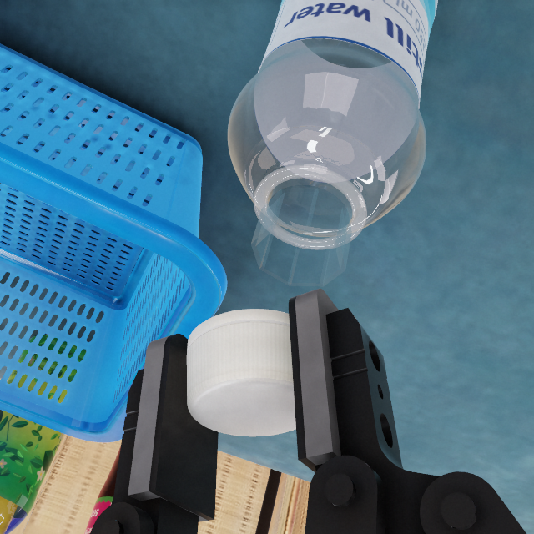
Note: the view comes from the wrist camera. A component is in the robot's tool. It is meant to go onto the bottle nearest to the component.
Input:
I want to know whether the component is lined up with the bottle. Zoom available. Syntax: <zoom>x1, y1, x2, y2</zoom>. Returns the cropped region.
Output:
<zoom>120, 220, 390, 490</zoom>
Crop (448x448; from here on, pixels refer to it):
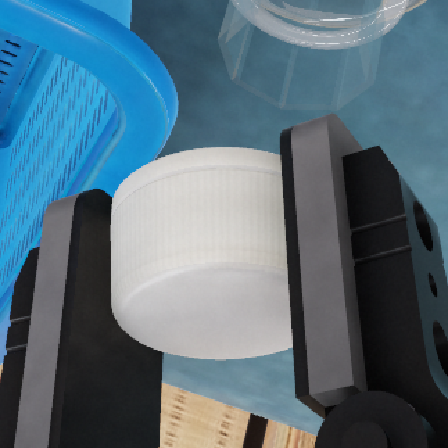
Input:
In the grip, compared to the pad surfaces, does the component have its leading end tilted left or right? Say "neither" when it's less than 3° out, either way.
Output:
neither
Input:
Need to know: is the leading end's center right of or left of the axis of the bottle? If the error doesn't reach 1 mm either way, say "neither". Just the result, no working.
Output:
Left
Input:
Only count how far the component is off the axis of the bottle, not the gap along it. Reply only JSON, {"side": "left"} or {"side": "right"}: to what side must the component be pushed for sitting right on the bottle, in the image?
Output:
{"side": "right"}
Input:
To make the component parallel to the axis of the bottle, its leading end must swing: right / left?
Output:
Right
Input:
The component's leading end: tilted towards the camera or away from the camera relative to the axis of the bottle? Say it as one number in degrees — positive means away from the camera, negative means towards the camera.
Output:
0
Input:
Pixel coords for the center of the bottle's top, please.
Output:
x=296, y=61
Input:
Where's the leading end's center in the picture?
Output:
x=222, y=206
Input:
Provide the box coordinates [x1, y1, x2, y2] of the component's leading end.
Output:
[112, 145, 332, 259]
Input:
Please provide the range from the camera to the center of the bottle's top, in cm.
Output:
16.1 cm
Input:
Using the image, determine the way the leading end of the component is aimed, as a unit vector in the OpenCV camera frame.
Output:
[-0.02, -0.79, 0.62]
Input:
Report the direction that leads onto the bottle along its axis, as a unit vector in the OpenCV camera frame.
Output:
[0.21, -0.75, 0.63]
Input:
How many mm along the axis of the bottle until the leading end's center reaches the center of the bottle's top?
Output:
28.4 mm
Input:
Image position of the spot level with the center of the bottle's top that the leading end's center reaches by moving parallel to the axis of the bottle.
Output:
x=262, y=57
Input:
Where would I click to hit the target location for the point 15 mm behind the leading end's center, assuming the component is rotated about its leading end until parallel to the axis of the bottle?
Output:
x=197, y=301
